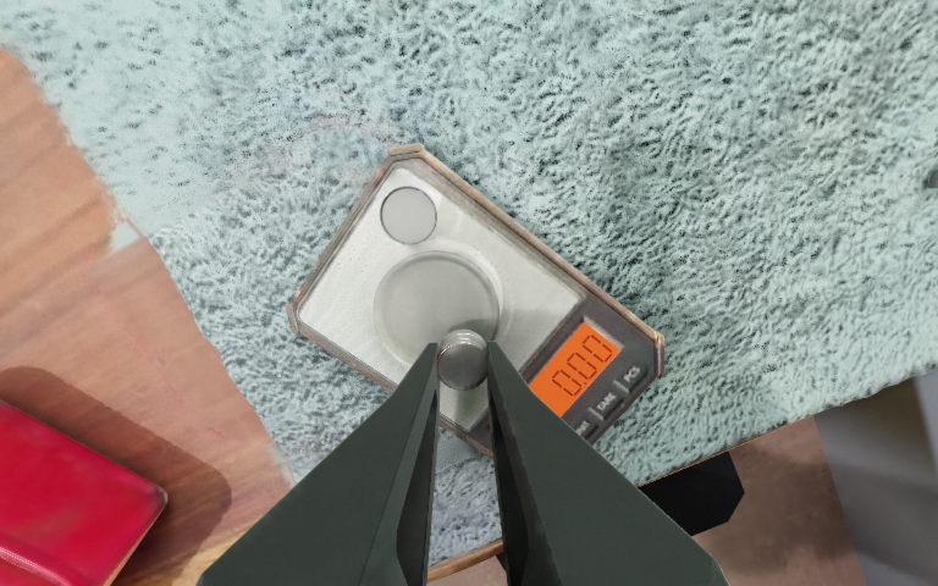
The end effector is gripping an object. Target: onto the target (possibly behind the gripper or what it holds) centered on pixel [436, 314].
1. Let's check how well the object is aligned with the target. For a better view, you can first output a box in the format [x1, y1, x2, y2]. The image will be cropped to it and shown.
[280, 160, 600, 480]
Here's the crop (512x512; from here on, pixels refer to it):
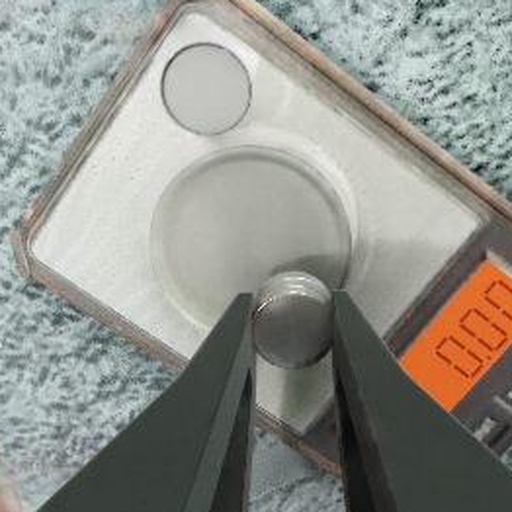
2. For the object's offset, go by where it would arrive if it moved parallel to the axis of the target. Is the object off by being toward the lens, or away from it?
Away from the lens, 9 mm.
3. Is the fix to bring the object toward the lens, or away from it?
Toward the lens, 9 mm.
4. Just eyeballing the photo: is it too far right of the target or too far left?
It's too far right.
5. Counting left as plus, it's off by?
-11 mm
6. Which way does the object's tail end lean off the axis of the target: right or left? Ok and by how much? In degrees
1° right
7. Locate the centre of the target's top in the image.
(250, 247)
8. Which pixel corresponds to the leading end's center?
(293, 307)
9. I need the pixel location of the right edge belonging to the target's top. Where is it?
(350, 261)
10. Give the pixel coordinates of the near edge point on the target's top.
(264, 146)
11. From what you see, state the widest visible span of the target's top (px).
203
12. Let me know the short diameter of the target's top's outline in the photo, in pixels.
193
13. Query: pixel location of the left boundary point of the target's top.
(148, 233)
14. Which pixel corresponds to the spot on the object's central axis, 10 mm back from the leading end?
(292, 330)
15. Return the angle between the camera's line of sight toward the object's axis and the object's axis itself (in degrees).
26
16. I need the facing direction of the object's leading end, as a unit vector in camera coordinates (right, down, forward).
[-0.01, -0.28, 0.96]
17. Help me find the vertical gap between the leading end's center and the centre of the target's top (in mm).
9
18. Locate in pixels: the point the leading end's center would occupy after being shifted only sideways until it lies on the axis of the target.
(247, 259)
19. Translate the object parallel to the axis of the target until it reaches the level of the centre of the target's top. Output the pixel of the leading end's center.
(293, 292)
